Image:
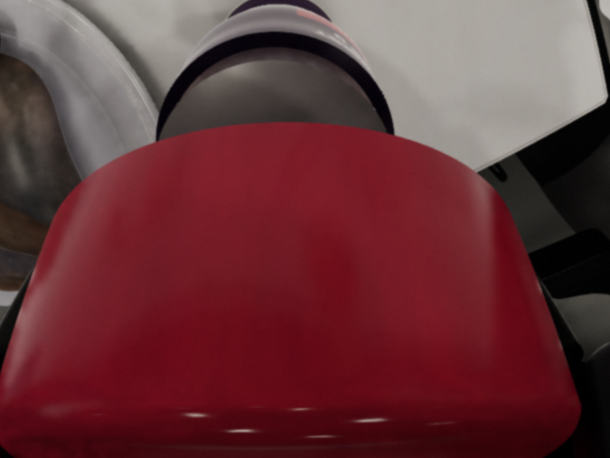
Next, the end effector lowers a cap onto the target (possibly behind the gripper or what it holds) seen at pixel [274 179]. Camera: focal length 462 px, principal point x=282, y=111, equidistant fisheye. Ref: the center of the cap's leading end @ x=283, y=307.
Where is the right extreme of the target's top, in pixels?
x=394, y=180
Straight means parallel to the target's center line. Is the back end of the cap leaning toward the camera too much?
No
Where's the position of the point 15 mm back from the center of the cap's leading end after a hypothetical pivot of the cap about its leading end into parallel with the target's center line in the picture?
x=283, y=423
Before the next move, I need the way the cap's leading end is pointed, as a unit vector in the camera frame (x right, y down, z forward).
[-0.01, -0.58, 0.81]
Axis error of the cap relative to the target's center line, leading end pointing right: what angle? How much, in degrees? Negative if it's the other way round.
-1
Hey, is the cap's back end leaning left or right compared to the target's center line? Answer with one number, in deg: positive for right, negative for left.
1
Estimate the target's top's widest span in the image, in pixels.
239 px
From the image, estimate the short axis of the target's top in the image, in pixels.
211 px
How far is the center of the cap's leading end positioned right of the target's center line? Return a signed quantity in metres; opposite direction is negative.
0.0015
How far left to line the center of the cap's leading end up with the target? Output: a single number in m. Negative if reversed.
0.0015
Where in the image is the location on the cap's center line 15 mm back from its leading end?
x=285, y=442
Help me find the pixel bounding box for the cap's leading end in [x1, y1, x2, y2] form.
[48, 117, 514, 387]
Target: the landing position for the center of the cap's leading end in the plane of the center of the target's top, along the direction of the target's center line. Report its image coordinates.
x=282, y=170
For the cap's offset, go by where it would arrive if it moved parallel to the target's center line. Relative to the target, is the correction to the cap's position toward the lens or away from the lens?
Away from the lens
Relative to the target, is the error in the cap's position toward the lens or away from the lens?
Toward the lens
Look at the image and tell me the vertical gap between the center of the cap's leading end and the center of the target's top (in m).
0.0339 m
